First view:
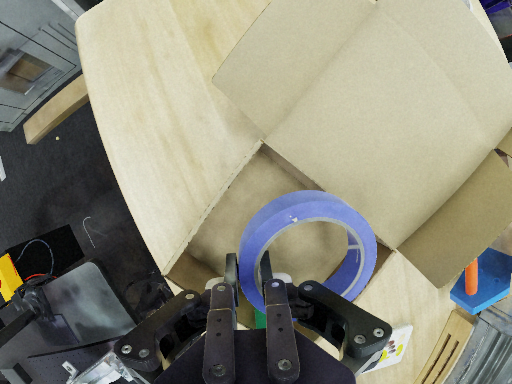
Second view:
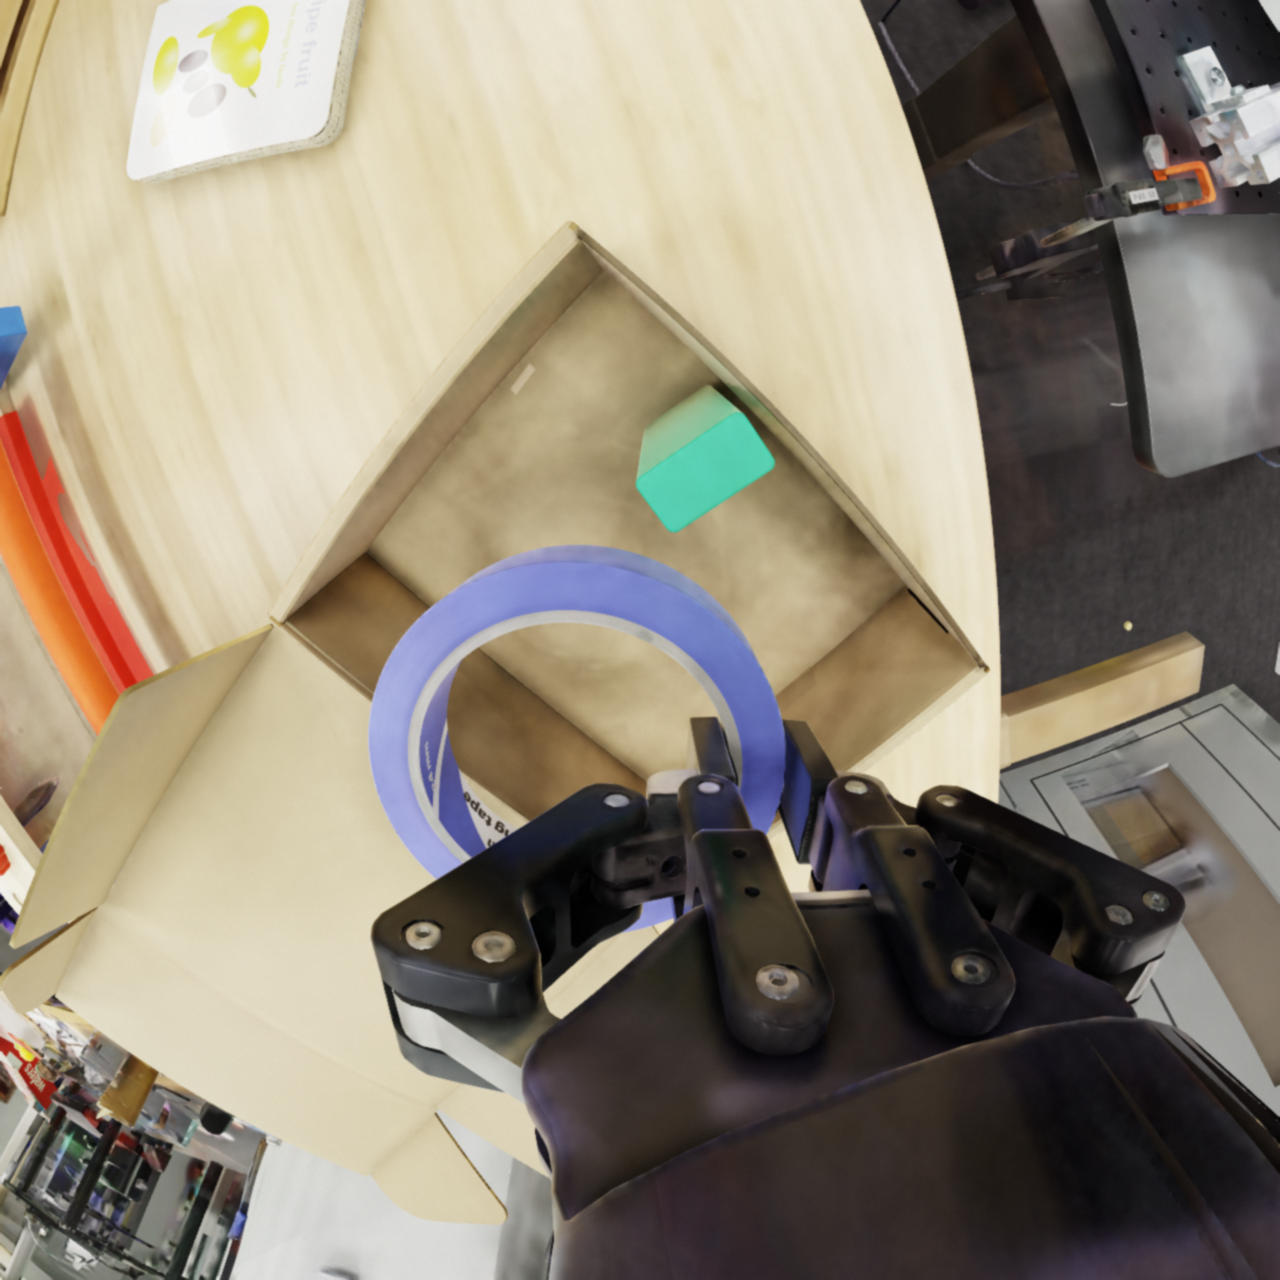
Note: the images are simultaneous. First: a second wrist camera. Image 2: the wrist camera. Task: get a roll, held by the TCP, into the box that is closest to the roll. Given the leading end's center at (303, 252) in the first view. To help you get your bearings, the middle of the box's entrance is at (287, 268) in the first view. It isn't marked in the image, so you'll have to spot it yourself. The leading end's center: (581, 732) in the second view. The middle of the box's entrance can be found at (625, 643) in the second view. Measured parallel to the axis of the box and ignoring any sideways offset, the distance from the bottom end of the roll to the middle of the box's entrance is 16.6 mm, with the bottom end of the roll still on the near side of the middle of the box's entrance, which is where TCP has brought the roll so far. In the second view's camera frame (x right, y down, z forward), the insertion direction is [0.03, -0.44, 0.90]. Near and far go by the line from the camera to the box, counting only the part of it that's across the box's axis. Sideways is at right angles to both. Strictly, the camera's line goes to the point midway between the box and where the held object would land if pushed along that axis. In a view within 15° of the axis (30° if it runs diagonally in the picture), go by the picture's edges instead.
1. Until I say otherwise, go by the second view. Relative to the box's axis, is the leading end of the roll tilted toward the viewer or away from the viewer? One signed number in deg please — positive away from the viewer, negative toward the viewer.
9

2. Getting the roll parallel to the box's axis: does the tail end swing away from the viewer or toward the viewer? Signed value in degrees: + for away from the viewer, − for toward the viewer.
9

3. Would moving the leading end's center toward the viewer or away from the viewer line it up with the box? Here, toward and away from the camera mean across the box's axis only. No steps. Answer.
Toward

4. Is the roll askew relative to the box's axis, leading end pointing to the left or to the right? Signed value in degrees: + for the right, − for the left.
0

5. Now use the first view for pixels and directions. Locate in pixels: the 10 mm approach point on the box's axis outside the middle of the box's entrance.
(289, 273)

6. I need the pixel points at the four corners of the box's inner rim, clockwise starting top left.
(263, 141), (394, 250), (302, 353), (165, 275)

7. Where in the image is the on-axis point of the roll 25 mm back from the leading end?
(311, 270)

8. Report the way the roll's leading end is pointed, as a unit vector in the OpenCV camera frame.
[-0.05, -0.27, 0.96]

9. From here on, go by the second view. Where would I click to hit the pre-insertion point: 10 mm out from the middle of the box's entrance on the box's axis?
(623, 659)

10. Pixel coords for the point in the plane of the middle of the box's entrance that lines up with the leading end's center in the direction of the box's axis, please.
(587, 701)

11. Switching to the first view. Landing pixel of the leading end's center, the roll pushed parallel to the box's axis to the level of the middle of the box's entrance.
(299, 246)

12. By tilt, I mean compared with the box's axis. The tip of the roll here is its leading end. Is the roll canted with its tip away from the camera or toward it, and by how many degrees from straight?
Tip toward the camera, 8°

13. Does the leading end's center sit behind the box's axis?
No

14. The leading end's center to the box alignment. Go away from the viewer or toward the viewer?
Away
